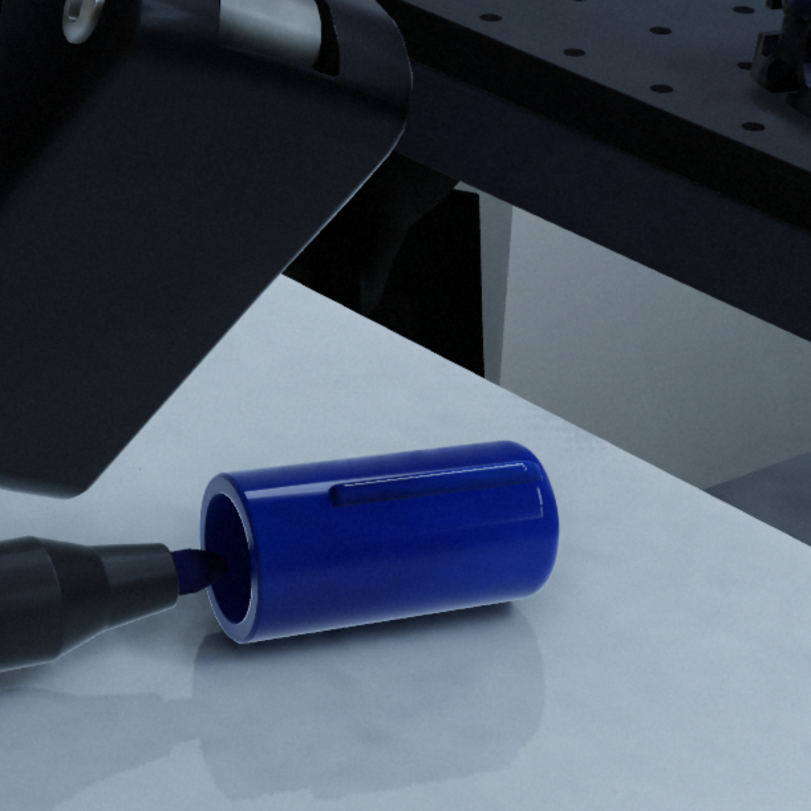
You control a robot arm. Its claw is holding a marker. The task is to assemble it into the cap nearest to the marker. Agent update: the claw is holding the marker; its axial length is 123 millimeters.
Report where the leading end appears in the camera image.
x=227, y=564
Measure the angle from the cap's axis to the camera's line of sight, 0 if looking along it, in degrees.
71°
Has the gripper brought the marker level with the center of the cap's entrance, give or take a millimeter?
yes
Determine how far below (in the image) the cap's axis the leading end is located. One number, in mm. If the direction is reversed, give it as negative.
+1
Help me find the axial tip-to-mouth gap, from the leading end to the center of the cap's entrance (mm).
0 mm
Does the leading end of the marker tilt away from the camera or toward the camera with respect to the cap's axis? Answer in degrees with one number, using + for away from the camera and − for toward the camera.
+4
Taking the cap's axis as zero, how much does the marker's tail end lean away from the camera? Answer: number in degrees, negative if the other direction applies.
-4
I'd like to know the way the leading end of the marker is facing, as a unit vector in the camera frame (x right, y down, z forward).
[0.89, -0.16, 0.44]
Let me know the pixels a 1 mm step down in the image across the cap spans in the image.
9.7
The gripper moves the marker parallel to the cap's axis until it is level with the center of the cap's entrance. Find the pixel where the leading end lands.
x=228, y=563
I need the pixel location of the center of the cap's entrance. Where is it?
x=228, y=558
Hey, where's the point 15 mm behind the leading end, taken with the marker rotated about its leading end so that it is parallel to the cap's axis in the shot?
x=89, y=583
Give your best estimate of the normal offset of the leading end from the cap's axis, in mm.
1 mm
